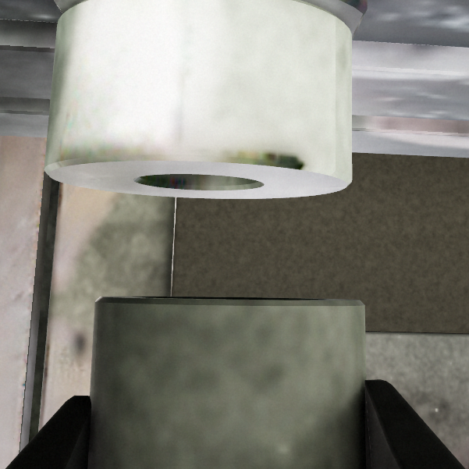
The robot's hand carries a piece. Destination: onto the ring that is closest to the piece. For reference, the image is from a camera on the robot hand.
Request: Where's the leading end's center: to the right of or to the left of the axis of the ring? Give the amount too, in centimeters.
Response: 0.47 cm right
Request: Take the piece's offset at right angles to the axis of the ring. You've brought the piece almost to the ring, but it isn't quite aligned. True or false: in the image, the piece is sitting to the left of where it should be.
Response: False
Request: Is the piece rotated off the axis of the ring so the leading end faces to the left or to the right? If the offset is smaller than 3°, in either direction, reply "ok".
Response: ok
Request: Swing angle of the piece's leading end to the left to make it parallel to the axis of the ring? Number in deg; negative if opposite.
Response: -1.0
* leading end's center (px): (230, 298)
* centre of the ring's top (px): (198, 183)
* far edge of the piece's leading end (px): (227, 296)
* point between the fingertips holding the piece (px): (228, 427)
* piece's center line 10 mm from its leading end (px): (228, 381)
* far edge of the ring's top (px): (200, 198)
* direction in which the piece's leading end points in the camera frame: [0.01, -0.97, 0.25]
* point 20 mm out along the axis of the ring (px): (191, 341)
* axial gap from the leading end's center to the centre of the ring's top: 1.46 cm
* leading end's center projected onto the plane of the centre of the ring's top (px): (234, 184)
